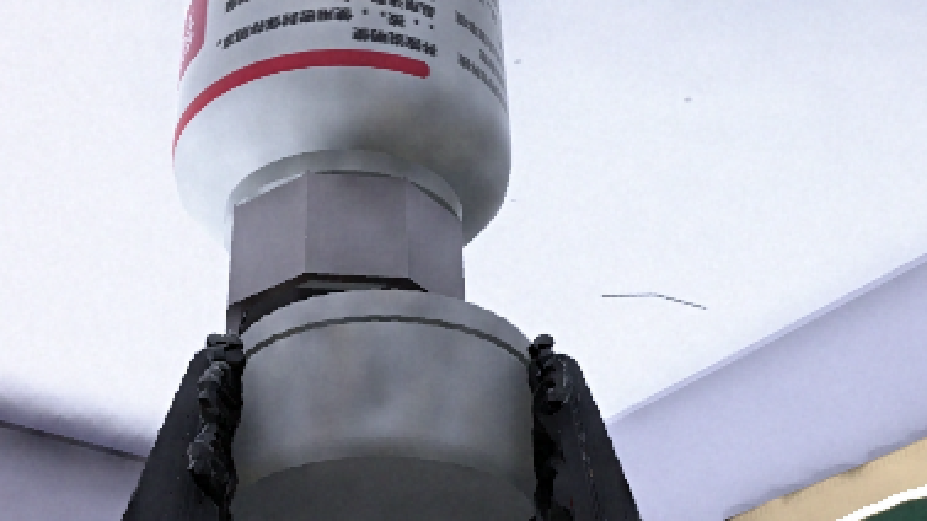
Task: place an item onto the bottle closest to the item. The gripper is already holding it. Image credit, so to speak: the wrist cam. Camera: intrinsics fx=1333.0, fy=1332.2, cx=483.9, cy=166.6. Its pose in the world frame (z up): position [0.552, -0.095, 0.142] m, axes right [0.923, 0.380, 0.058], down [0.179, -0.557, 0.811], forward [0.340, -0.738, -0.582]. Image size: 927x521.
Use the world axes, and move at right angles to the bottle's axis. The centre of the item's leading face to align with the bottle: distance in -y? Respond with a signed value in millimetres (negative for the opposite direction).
1.1
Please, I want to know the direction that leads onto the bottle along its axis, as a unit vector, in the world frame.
[0.00, 0.00, -1.00]
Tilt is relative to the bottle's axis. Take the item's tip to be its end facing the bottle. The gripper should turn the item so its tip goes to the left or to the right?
So the tip goes to the left.
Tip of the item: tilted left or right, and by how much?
Right by 2.0°
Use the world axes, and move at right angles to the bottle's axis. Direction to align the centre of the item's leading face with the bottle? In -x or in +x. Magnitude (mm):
-x, 3.9 mm
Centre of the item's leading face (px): [385, 367]
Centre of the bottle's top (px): [343, 335]
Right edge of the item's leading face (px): [539, 368]
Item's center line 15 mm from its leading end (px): [382, 516]
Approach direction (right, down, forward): [-0.06, -0.81, 0.58]
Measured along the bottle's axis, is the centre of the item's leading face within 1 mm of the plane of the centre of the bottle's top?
No
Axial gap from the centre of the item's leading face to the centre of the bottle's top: 3.5 mm
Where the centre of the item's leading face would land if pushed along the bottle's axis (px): [385, 335]
